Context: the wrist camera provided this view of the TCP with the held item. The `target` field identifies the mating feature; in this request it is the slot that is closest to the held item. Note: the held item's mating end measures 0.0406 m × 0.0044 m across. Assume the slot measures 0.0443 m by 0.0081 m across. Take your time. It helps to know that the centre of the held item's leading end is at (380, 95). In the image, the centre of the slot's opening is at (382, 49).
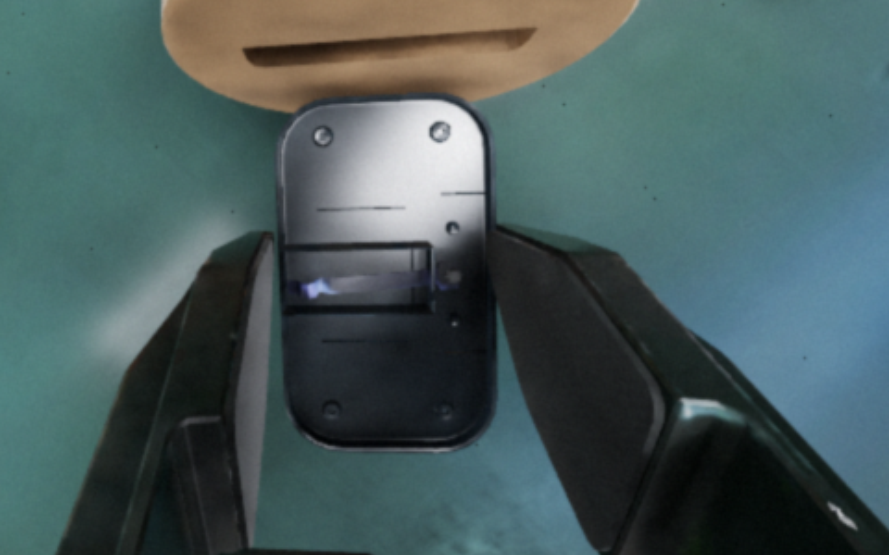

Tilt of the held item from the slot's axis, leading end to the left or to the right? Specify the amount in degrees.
1.3° right
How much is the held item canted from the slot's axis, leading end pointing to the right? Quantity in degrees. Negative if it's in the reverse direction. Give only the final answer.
1.3
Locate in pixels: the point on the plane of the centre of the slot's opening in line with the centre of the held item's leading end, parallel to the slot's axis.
(379, 86)
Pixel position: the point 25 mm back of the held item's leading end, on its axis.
(383, 226)
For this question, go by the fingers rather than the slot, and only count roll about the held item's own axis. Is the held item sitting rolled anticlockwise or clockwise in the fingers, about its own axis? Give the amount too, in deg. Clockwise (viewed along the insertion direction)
0.3° clockwise
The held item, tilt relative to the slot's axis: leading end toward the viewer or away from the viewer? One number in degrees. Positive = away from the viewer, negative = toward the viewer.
-16.0
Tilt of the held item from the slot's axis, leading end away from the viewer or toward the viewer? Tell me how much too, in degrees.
16.0° toward
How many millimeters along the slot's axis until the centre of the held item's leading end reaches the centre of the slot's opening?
1.8 mm
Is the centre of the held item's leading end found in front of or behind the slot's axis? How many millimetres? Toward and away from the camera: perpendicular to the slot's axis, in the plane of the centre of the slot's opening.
16.1 mm behind
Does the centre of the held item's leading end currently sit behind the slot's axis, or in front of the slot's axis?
Behind
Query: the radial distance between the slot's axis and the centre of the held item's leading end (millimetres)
16.2
